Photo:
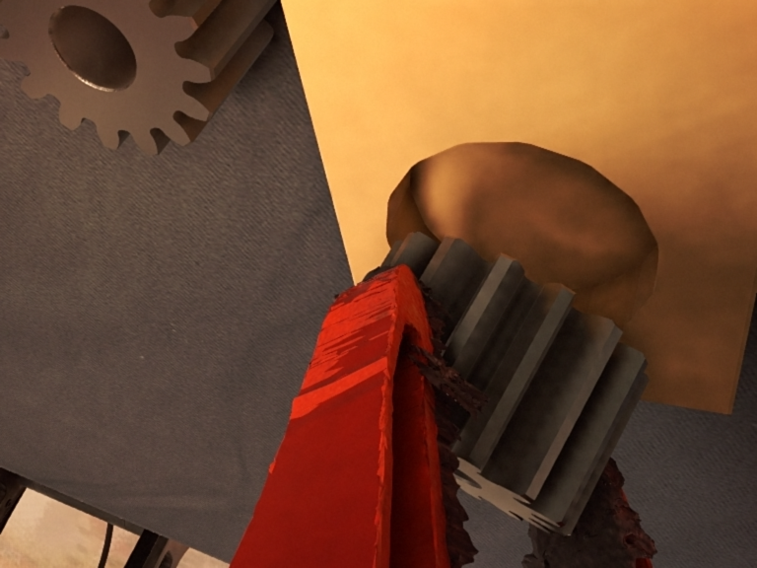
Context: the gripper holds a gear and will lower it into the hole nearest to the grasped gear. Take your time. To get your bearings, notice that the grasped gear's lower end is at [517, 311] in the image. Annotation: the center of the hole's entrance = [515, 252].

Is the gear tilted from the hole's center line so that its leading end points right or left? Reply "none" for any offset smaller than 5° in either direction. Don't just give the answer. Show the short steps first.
Leading end at [517, 311]
10 mm back along its center line: [486, 368]
If it were straight, that would be at [502, 362]
The difference has a component of 13.5 px left
At about 6.94 px/mm, that's 13.5 / 6.94 = 1.9 mm
Its rear end leans asin(1.9 / 10) = 11° that way, so its leading end points right
=> Right

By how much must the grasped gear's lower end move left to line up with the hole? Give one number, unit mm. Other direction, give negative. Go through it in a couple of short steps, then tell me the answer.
Leading end at [517, 311], hole at [515, 252]
Gap along the axis ≈ 11.3 mm
Pushed straight in, it lands at [533, 259]
Its miss has a component of 19.3 px right
Scale that way ≈ 6.36 px/mm
Offset = 19.3 / 6.36 = 3.0 mm
=> 3.0

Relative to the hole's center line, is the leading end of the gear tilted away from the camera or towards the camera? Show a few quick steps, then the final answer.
If it were straight, the gear would be seen about 50° from end-on
It's seen about 74° from end-on
Its rear end leans 74 - 50 = 24° away from the camera, so its leading end points towards the camera
=> Towards

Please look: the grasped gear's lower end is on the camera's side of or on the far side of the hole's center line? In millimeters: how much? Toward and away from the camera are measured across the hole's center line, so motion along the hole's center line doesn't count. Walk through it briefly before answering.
Leading end at [517, 311], hole at [515, 252]
Gap along the axis ≈ 11.3 mm
Pushed straight in, it lands at [533, 259]
Its miss has a component of 1.3 px away from the camera
Scale that way ≈ 4.39 px/mm
Offset = 1.3 / 4.39 = 0.3 mm
=> Far side, 0.3 mm

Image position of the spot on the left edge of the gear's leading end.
[396, 246]

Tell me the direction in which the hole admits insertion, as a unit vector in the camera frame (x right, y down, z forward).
[0.32, -0.71, 0.63]

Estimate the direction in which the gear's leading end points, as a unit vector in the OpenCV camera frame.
[0.51, -0.83, 0.23]
